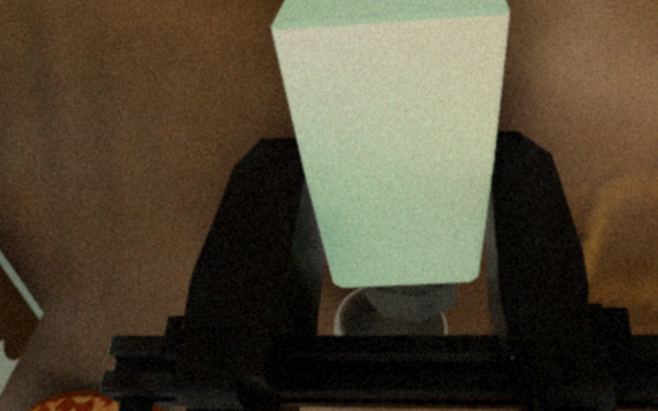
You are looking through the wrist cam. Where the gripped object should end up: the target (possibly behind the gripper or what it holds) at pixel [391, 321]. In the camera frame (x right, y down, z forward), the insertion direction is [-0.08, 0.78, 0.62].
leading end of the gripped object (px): (412, 286)
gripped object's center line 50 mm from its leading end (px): (402, 81)
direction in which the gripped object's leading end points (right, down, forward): [0.07, 0.82, 0.56]
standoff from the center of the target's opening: 16 mm
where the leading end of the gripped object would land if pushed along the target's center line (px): (404, 333)
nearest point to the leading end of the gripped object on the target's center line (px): (398, 275)

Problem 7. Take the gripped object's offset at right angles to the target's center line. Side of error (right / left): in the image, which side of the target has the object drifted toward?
Right

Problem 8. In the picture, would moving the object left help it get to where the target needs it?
Yes

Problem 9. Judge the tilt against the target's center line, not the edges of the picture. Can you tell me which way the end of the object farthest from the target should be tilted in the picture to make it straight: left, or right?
Right

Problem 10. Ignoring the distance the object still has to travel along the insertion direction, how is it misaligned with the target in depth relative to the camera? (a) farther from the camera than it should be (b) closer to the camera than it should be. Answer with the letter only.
b

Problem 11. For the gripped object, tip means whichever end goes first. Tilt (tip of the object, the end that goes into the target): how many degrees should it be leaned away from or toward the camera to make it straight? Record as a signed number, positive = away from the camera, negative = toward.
3°

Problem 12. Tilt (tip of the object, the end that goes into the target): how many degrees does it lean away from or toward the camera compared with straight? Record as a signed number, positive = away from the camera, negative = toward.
-3°
